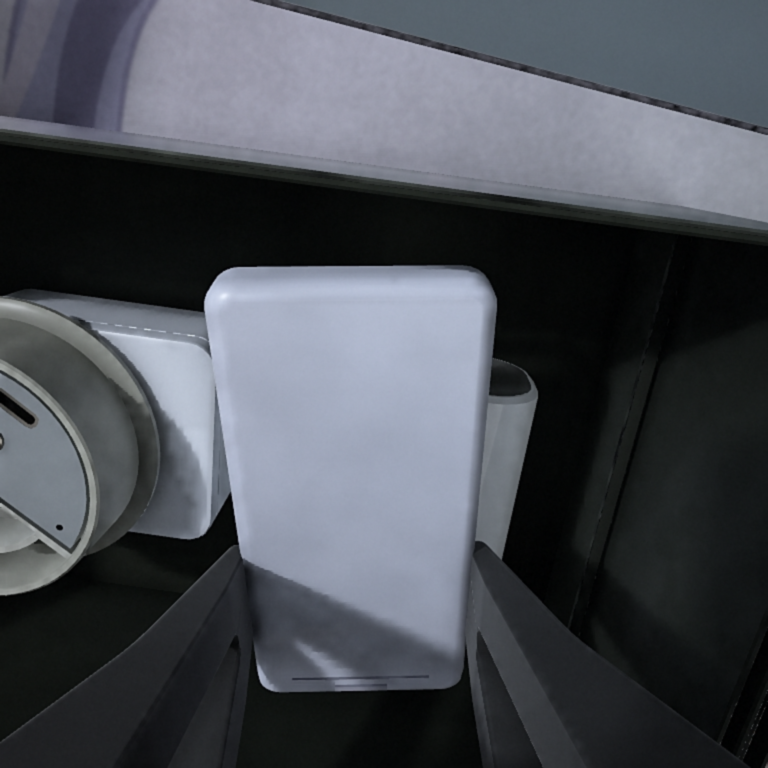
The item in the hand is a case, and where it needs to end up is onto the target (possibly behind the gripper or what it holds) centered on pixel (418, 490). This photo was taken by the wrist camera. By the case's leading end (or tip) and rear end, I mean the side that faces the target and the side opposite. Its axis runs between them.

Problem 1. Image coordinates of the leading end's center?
(357, 501)
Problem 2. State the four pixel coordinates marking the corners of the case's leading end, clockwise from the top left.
(207, 265), (493, 263), (458, 661), (263, 665)
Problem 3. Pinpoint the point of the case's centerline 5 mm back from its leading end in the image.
(357, 521)
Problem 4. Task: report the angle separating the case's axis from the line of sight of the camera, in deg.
40 deg
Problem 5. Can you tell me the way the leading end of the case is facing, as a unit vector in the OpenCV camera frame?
[-0.02, -0.49, 0.87]
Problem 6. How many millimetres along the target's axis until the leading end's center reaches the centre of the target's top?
16.2 mm
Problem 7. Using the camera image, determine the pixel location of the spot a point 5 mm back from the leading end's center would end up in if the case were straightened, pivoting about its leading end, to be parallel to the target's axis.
(354, 517)
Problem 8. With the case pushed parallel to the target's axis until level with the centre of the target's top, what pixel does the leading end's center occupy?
(365, 458)
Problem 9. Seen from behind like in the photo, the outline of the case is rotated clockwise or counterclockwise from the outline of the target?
counterclockwise
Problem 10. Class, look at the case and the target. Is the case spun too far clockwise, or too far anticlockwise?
anticlockwise
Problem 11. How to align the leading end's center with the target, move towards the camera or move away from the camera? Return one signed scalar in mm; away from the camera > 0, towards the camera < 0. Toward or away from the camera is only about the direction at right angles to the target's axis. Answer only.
+5.7
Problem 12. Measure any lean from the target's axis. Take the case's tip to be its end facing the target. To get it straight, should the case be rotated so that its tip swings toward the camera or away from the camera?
Away from the camera
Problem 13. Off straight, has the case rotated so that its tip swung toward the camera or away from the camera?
Toward the camera
